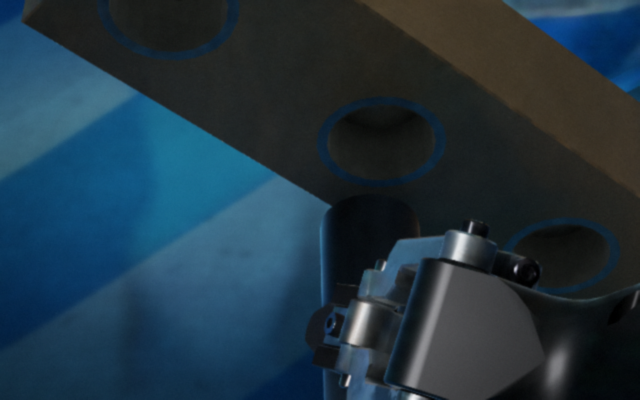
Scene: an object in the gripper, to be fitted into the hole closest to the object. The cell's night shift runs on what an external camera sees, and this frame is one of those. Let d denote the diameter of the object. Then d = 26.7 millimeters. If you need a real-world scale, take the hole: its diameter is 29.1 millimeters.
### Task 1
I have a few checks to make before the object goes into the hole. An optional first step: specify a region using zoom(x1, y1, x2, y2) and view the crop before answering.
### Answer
zoom(260, 30, 500, 270)
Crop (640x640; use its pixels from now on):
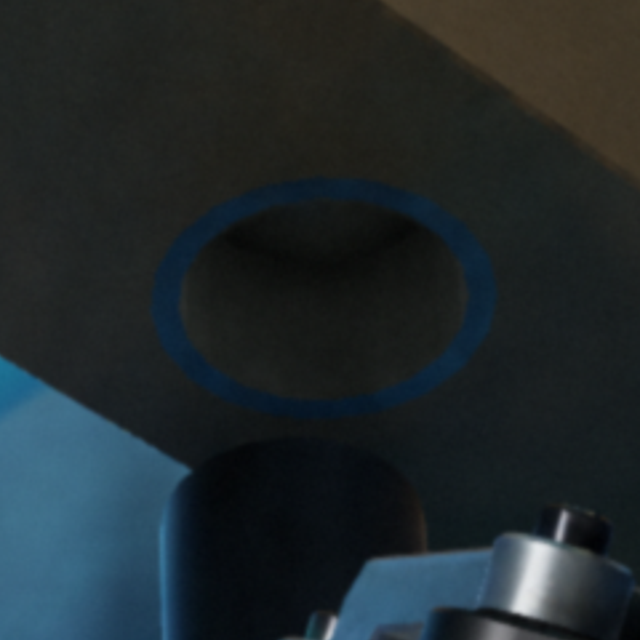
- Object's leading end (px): (292, 526)
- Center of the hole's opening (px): (323, 302)
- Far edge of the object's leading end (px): (296, 611)
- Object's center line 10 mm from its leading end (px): (296, 600)
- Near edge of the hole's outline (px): (319, 197)
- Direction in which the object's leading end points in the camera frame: [-0.02, -0.74, 0.68]
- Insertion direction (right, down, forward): [-0.01, -0.74, 0.67]
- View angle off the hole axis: 45.8°
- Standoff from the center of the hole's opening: 15.4 mm
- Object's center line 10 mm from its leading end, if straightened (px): (295, 601)
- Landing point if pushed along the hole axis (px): (288, 415)
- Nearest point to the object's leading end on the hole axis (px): (328, 413)

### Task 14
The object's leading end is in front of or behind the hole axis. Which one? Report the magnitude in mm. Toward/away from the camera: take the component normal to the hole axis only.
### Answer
16.7 mm behind

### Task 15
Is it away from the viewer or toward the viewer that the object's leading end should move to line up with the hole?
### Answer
Toward

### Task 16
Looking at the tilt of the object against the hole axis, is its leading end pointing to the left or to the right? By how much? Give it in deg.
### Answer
0.7° left
